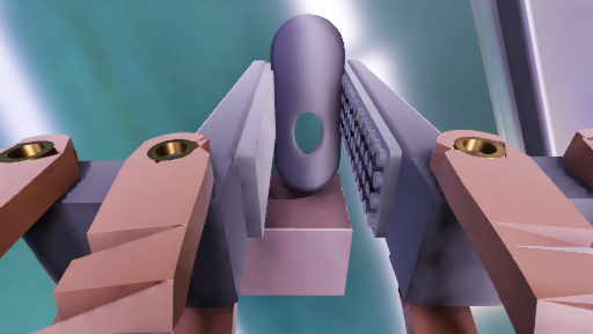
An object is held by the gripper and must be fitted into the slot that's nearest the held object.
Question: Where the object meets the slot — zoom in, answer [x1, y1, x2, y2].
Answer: [190, 0, 460, 270]
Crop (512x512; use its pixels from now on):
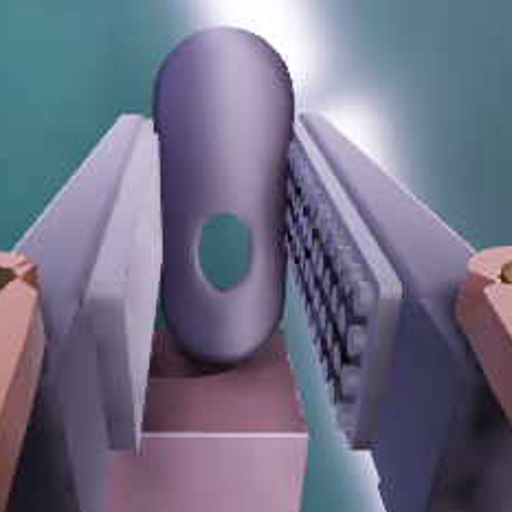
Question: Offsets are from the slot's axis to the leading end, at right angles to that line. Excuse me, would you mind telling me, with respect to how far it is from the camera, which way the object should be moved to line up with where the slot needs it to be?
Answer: Farther from the camera
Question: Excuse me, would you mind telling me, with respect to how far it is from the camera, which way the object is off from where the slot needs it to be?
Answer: Too near the camera
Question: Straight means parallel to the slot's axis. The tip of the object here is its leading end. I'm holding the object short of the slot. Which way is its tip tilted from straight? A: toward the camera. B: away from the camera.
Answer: A
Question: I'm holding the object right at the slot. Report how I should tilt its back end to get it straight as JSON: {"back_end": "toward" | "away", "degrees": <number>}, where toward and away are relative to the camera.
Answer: {"back_end": "toward", "degrees": 11}
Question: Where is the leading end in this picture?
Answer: (222,358)
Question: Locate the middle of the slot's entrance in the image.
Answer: (177,366)
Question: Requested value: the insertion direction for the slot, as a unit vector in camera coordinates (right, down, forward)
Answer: [-0.01, 0.86, 0.50]
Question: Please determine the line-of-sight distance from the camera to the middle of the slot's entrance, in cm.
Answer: 11.7 cm
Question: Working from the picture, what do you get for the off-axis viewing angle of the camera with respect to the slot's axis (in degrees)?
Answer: 55°
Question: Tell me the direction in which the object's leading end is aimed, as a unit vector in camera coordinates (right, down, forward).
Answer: [0.01, 0.94, 0.34]
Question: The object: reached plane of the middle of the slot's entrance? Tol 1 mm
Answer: No
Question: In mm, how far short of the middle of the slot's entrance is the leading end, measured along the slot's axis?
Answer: 5.5 mm
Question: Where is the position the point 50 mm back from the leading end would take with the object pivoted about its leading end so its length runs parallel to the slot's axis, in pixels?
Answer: (231,77)
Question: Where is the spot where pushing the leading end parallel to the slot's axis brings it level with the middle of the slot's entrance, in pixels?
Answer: (221,381)
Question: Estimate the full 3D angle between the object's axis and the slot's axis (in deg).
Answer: 11°
